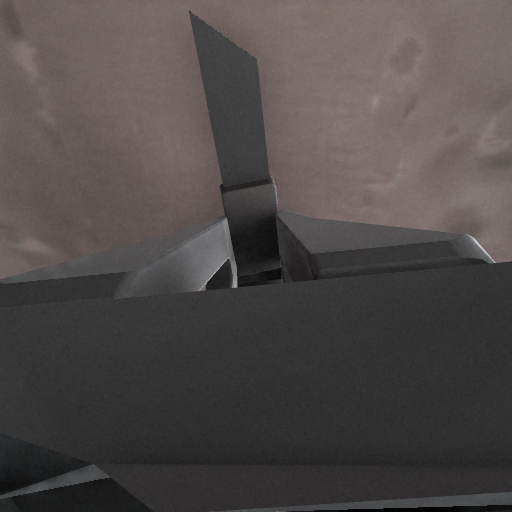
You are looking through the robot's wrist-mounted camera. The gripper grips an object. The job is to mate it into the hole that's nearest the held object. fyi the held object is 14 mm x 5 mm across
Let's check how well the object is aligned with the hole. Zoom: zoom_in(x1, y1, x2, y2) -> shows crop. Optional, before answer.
zoom_in(120, 80, 370, 330)
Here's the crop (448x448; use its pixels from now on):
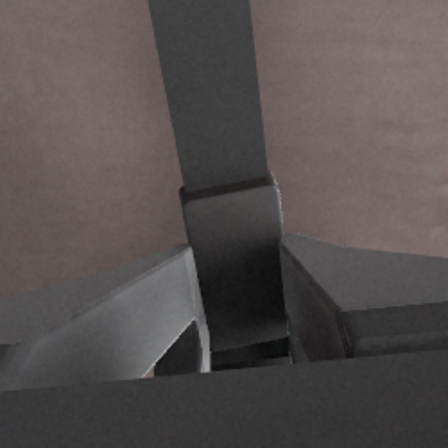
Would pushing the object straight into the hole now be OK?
No. Turn the object 7° clockwise, as seen from its rear end. Then guide it straight in.
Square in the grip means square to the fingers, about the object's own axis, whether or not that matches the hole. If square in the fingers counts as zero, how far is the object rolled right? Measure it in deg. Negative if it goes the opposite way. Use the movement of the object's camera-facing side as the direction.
9
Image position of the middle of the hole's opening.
(251, 338)
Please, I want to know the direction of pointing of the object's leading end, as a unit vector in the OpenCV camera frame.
[0.11, 0.73, 0.67]
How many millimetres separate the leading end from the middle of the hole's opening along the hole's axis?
1.3 mm
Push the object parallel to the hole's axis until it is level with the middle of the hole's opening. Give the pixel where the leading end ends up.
(250, 341)
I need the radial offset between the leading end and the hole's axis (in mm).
0.6 mm
